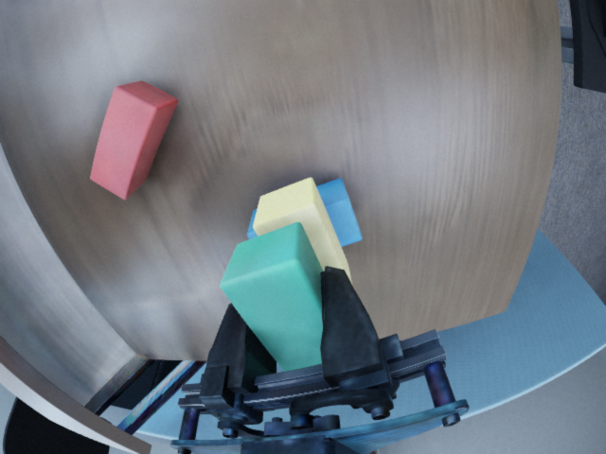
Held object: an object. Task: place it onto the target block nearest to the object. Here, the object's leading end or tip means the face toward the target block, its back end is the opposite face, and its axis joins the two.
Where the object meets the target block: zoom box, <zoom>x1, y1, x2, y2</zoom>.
<zoom>130, 130, 400, 400</zoom>
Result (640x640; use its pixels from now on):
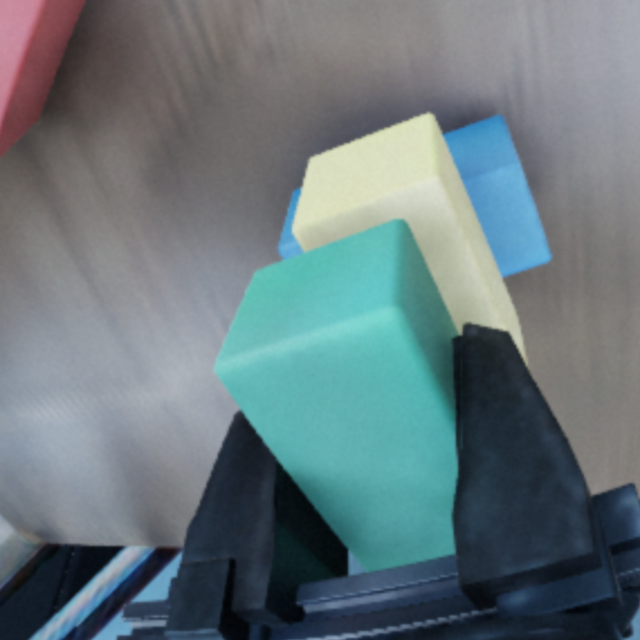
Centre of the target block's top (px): (425, 325)
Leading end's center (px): (394, 370)
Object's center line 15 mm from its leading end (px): (391, 422)
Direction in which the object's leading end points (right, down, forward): [0.02, -0.44, 0.90]
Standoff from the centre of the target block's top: 7.8 mm
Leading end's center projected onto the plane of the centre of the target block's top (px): (394, 343)
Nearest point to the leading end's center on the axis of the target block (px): (427, 352)
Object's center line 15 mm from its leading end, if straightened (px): (394, 429)
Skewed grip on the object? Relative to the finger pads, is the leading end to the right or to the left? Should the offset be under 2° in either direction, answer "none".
none
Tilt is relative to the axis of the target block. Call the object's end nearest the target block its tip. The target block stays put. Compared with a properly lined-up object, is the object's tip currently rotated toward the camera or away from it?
The tip is rotated 7.0° away from the camera.
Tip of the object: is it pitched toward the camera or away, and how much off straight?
Away, 7.0°
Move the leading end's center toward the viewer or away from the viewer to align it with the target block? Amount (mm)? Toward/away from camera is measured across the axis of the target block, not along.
Toward, 4.6 mm
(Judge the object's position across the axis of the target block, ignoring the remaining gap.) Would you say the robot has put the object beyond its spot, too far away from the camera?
Yes
